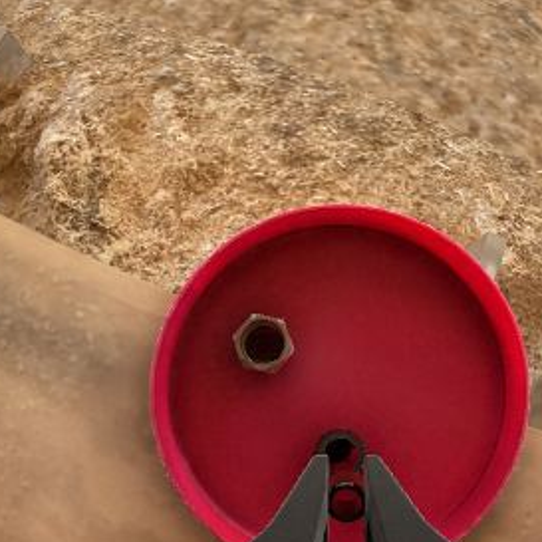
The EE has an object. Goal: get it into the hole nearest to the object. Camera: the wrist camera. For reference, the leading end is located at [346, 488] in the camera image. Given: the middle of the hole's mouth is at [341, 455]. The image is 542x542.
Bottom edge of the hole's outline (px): [341, 472]
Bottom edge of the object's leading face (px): [346, 506]
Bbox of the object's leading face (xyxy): [327, 470, 365, 506]
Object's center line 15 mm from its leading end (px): [346, 503]
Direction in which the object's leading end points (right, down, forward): [-0.02, 0.20, 0.98]
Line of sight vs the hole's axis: 10°
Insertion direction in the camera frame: [-0.12, 0.22, 0.97]
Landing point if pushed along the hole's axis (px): [339, 476]
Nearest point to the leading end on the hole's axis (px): [347, 465]
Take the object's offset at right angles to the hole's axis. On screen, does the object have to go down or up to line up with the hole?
Up
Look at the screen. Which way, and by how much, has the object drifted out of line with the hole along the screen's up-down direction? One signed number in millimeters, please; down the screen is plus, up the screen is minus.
+6.1 mm
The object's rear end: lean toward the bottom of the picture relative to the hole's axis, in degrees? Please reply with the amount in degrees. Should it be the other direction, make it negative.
+1
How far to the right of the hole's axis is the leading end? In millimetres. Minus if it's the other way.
-0.4
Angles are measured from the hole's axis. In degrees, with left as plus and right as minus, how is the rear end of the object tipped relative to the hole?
+6°
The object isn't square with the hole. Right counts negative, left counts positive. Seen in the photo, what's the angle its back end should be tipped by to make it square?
-6°
